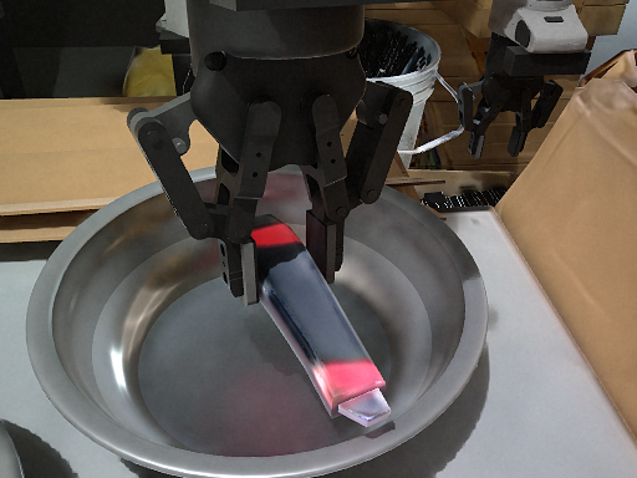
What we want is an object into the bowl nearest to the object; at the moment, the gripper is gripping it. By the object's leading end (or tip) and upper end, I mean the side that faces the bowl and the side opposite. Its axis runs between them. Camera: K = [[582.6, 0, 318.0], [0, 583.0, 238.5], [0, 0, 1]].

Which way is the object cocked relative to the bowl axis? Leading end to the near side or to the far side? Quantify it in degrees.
1 degree to the far side

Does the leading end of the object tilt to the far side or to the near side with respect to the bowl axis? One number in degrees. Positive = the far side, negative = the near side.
1

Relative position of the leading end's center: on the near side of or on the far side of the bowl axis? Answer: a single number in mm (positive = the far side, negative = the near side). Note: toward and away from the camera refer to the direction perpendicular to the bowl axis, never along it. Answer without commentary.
-38

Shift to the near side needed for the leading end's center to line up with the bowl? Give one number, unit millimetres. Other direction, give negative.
-38

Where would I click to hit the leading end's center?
[299, 309]

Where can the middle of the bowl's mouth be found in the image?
[263, 272]

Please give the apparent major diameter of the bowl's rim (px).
436

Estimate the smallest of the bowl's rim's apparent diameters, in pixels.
296

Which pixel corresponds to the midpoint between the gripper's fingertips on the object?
[283, 277]

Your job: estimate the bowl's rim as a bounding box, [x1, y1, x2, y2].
[40, 166, 474, 463]

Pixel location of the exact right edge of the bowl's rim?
[468, 269]

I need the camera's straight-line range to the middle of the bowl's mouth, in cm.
34.2 cm

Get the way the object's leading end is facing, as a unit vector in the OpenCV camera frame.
[-0.02, 0.78, 0.63]

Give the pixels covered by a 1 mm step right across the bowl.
1.7

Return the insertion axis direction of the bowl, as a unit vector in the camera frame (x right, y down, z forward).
[-0.03, 0.79, 0.61]

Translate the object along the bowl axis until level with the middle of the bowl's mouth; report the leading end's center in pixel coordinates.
[299, 319]

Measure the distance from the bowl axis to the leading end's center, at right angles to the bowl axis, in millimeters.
43
